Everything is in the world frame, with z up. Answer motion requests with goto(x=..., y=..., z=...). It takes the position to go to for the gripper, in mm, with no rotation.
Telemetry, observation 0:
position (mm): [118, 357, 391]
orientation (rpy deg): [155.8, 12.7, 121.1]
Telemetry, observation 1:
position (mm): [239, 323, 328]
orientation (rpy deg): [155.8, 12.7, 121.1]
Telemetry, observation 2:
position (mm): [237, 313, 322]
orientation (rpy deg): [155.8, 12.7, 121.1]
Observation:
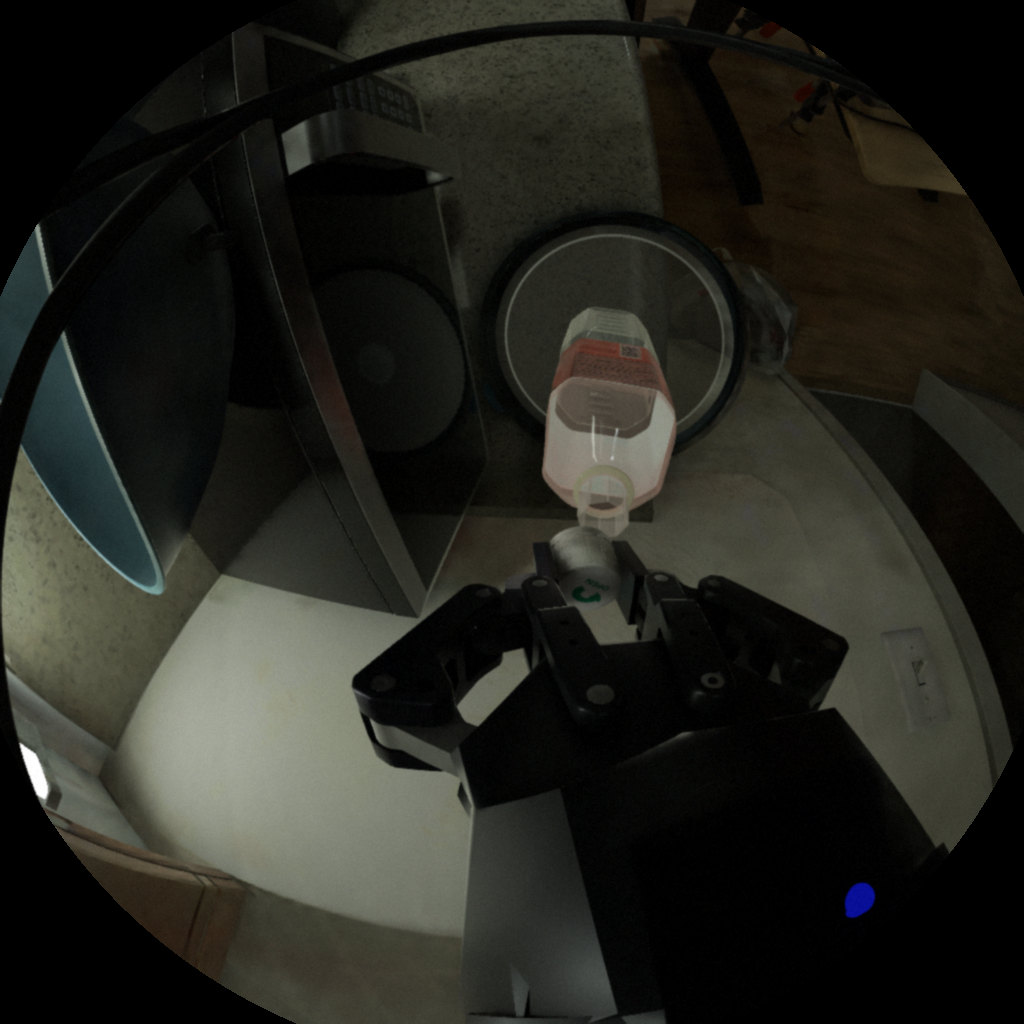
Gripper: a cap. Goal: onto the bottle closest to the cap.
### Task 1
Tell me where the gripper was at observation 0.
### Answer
[118, 357, 391]
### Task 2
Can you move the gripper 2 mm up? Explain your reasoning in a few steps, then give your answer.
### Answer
Now at [237, 313, 322]
Move by [0, 0, 2]
x: 237 + 0 = 237
y: 313 + 0 = 313
z: 322 + 2 = 324
=> goto(x=237, y=313, z=324)
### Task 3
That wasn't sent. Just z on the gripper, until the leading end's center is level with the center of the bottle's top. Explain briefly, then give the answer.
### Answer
Now at [237, 313, 322]
Move by [0, 0, -18]
x: 237 + 0 = 237
y: 313 + 0 = 313
z: 322 - 18 = 304
=> goto(x=237, y=313, z=304)
